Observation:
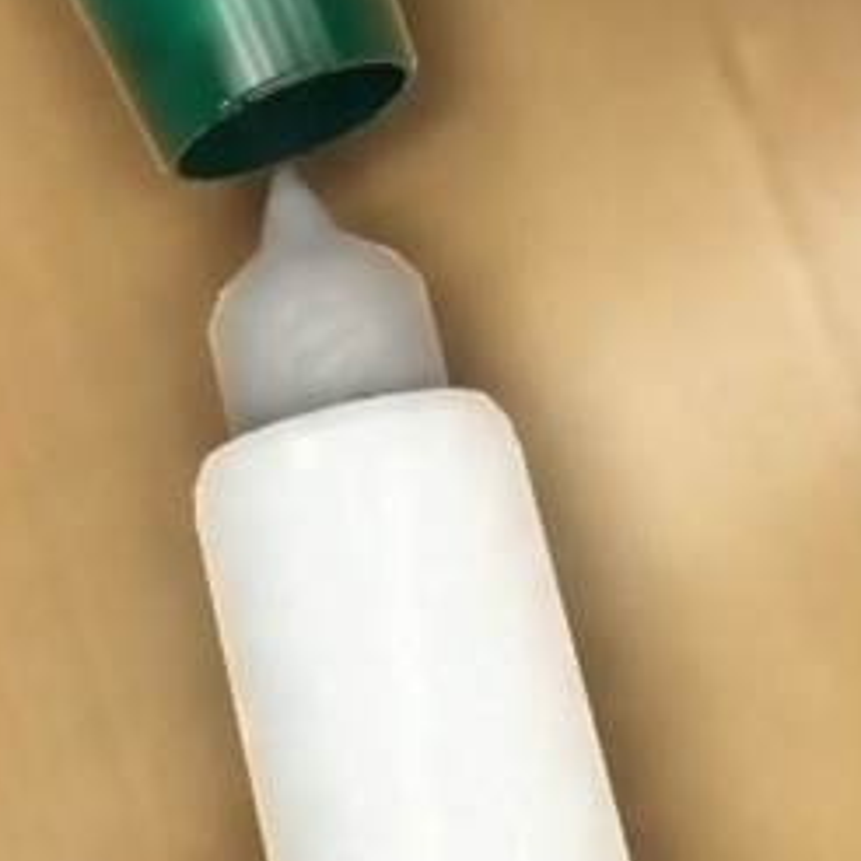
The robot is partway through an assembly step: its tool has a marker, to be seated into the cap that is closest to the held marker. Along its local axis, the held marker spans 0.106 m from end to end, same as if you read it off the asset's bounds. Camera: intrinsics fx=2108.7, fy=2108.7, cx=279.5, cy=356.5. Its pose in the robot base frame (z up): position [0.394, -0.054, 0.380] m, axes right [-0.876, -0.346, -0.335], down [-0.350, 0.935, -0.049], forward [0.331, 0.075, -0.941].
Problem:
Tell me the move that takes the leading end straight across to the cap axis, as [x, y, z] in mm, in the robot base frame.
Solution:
[-0.6, -0.6, -2.5]
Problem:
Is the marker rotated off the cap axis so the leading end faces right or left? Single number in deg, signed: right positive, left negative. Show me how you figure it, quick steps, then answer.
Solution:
Leading end at x=284, y=173
30 mm back along its center line: x=413, y=716
If it were straight, that would be at x=502, y=689
The difference has a component of 91.1 px left
At about 19.45 px/mm, that's 91.1 / 19.45 = 4.7 mm
Its back end leans asin(4.7 / 30) = 9° that way, so its leading end points right
So: 9
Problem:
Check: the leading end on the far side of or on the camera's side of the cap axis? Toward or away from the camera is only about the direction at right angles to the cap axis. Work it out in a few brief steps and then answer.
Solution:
Leading end at x=284, y=173, cap at x=292, y=123
Gap along the axis ≈ 3.0 mm
Pushed straight in, it lands at x=263, y=123
Its miss has a component of 11.3 px towards the camera
Scale that way ≈ 5.06 px/mm
Offset = 11.3 / 5.06 = 2.2 mm
So: Camera's side
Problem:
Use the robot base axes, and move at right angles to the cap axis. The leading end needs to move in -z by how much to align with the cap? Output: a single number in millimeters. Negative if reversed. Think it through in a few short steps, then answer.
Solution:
Move right ≈ 1.5 mm, along [-0.68, -0.69, -0.25]
Move away from the camera ≈ 2.2 mm, along [0.18, 0.17, -0.97]
z: 1.5 × -0.25 + 2.2 × -0.97 = -2.5 mm
So: 2.5
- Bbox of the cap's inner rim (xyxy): [176, 61, 406, 179]
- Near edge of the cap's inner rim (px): x=278, y=88
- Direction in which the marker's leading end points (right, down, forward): [-0.22, -0.94, 0.24]
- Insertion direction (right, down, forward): [-0.38, -0.91, 0.18]
